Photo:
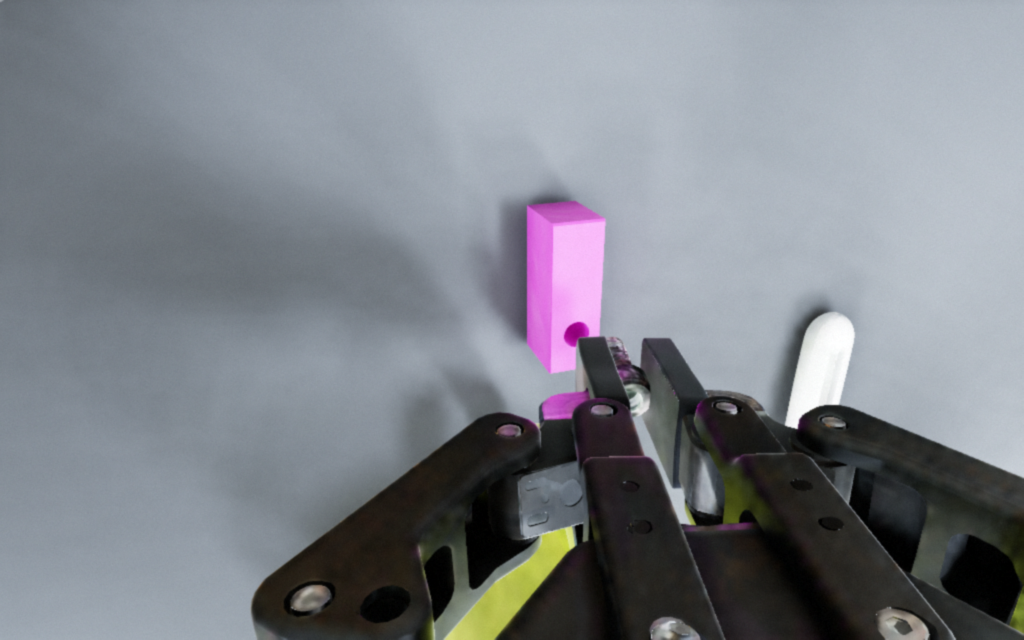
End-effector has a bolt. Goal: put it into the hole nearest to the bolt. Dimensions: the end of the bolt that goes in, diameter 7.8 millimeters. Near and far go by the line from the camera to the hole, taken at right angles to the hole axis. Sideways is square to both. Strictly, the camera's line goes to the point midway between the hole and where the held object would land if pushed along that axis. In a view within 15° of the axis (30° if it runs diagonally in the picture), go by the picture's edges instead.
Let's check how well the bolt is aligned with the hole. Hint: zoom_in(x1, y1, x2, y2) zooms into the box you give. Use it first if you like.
zoom_in(550, 280, 670, 400)
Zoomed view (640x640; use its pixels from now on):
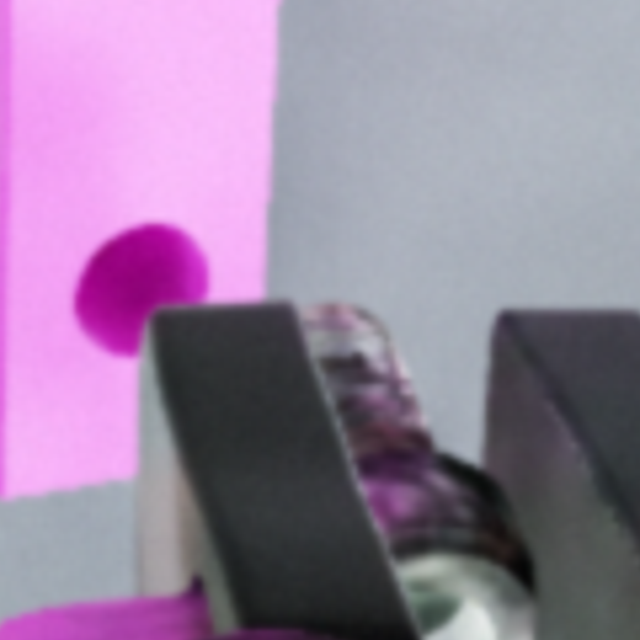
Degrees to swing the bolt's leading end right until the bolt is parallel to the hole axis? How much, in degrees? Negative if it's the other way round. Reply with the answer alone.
-15
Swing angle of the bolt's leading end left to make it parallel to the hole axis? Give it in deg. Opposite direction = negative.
+15
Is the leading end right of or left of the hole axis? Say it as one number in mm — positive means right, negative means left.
+4.3
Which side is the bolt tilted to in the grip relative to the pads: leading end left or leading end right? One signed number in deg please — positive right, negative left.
-2
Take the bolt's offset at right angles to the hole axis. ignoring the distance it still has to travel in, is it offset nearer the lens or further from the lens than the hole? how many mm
nearer the lens, 1.3 mm
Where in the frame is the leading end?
(323, 364)
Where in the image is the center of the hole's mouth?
(142, 290)
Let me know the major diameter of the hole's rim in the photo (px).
147
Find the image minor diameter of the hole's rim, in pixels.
120
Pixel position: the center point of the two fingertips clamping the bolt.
(373, 487)
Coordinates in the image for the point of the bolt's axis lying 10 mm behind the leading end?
(361, 473)
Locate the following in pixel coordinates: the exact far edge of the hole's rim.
(184, 333)
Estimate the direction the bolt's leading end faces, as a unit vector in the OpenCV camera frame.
[-0.06, -0.52, 0.85]
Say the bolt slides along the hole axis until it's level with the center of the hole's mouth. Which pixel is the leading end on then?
(183, 226)
